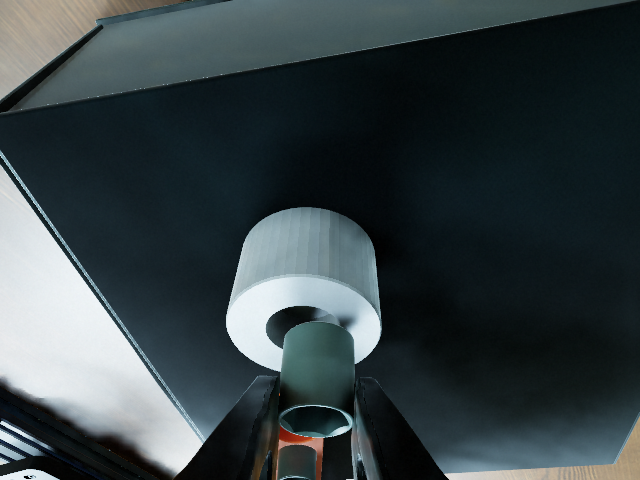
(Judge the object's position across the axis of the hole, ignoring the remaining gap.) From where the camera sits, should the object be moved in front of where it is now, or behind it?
behind
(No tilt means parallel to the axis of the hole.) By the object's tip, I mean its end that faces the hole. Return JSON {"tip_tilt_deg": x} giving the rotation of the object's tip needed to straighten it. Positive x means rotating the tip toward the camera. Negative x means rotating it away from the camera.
{"tip_tilt_deg": -5}
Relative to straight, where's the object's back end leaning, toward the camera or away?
It's leaning away from the camera.
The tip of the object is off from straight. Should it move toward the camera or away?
away
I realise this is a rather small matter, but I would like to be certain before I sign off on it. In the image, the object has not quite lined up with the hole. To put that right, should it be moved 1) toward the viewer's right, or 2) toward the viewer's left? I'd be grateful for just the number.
2
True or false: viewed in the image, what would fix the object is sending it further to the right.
False
